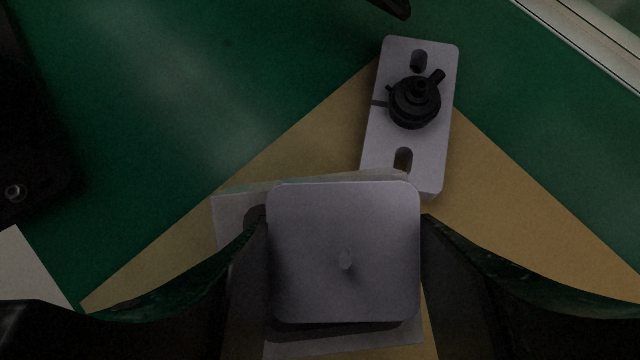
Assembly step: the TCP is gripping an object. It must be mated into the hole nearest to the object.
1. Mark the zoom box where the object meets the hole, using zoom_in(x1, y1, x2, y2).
zoom_in(170, 10, 520, 360)
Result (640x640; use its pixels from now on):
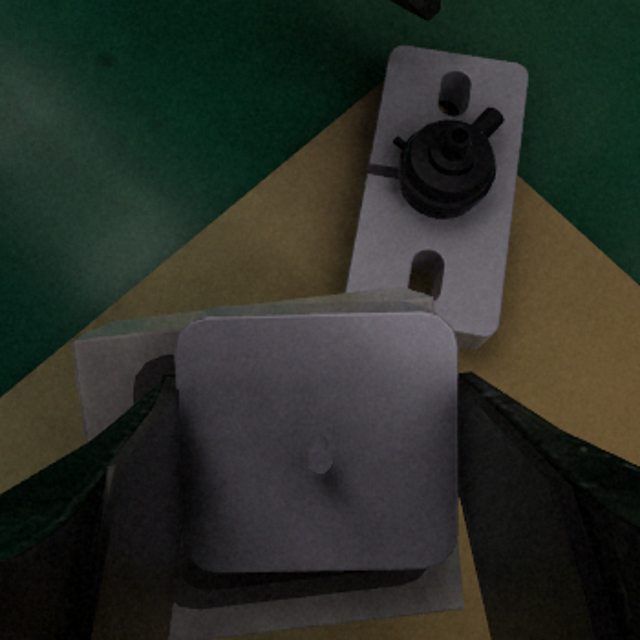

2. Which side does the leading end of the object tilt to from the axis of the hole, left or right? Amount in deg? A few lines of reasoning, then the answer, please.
Leading end at (313, 417)
30 mm back along its center line: (320, 460)
If it were straight, that would be at (323, 458)
The difference has a component of 3.6 px left
At about 5.47 px/mm, that's 3.6 / 5.47 = 0.7 mm
Its tail end leans asin(0.7 / 30) = 1° that way, so its leading end points right
Answer: Right, 1°

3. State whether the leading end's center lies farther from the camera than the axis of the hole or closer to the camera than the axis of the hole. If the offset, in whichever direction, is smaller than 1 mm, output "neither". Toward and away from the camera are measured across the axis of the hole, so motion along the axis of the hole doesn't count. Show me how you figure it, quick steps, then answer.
Leading end at (313, 417), hole at (284, 472)
Gap along the axis ≈ 4.7 mm
Pushed straight in, it lands at (312, 412)
Its miss has a component of 55.3 px closer to the camera
Scale that way ≈ 4.18 px/mm
Offset = 55.3 / 4.18 = 13.2 mm
Answer: Closer

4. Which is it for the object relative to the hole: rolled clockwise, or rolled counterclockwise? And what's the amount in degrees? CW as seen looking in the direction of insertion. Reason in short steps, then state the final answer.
Across its leading end, its midline runs from (192, 420) to (435, 415)
Matched to the hole, that would run from (193, 431) to (435, 403)
So it's rolled about 5° clockwise
Answer: Clockwise, 5°
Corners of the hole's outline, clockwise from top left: (150, 375), (391, 346), (414, 566), (180, 594)
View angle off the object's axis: 15°
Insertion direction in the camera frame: [0.00, -0.09, 1.00]
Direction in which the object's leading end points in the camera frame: [0.02, -0.10, 0.99]
